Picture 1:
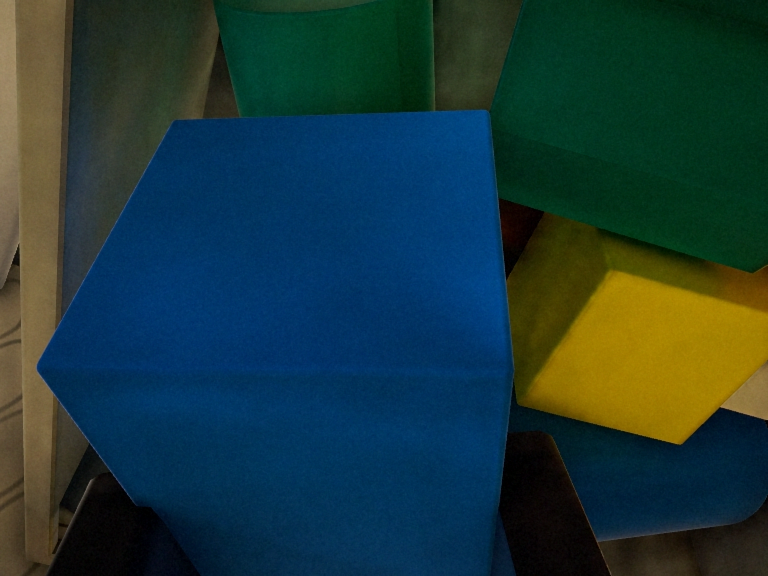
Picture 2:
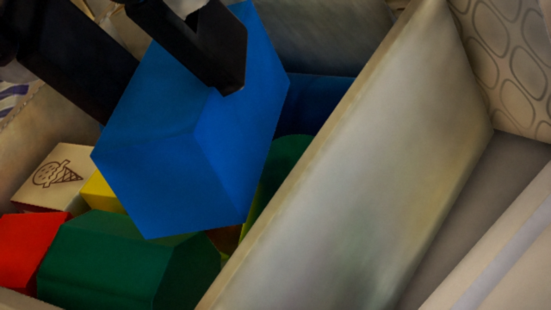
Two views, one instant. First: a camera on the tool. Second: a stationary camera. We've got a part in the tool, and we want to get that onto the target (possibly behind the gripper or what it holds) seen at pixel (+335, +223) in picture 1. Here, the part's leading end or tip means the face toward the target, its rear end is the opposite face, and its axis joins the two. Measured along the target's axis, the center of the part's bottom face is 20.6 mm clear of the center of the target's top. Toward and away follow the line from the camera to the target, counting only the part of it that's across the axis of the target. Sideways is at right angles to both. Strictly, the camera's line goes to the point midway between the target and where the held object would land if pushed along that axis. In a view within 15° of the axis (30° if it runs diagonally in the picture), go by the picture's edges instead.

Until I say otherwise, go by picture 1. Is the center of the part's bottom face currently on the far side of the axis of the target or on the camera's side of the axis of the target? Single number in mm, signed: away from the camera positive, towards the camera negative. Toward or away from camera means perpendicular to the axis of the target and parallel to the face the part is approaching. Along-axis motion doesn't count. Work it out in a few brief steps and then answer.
Picture 1: leading end at (359, 327), target at (335, 223)
Picture 2: leading end at (222, 156), target at (270, 206)
Let g be the gap along the axis, d the offset away from picture 1's camera, and s the offset to the right in picture 1
s ≈ 5.4 mm
In picture 1 it looks 11.8 mm out along the axis: 0.58 g + 0.81 d - 0.04 s = 11.8
In picture 2 it looks -3.7 mm across the axis (right is positive): 0.72 d - 0.7 s = -3.7
Solving: g = 20.6 mm, d = 0.1 mm
So: 0.1
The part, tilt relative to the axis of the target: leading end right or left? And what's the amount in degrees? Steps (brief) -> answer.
Leading end at (359, 327)
20 mm back along its center line: (341, 478)
If it were straight, that would be at (341, 469)
The difference has a component of 2.0 px right
At about 10.07 px/mm, that's 2.0 / 10.07 = 0.2 mm
Its rear end leans asin(0.2 / 20) = 1° that way, so its leading end points left
So: left, 1°
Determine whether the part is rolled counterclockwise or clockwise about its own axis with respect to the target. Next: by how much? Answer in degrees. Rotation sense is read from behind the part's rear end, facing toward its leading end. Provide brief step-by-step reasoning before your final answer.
Across its leading end, its midline runs from (243, 327) to (479, 327)
Matched to the target, that would run from (243, 328) to (479, 327)
So it's rolled about 1° clockwise
So: clockwise, 1°
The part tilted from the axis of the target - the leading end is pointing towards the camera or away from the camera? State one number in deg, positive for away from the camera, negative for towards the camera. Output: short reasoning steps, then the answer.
If it were straight, the part would be seen about 44° from end-on
It's seen about 49° from end-on
Its rear end leans 49 - 44 = 5° away from the camera, so its leading end points towards the camera
So: -5
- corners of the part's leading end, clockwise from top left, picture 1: (171, 117), (490, 106), (473, 455), (286, 452)
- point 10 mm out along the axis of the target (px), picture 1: (326, 265)
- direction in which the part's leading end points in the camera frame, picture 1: [0.06, -0.71, 0.70]
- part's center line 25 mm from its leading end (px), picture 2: (182, 84)
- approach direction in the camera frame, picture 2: [0.41, 0.69, 0.60]
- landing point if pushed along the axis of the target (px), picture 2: (254, 206)
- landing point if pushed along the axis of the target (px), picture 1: (372, 229)
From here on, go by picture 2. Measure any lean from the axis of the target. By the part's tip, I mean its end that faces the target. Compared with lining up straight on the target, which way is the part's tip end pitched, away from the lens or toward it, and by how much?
Toward the lens, 4°
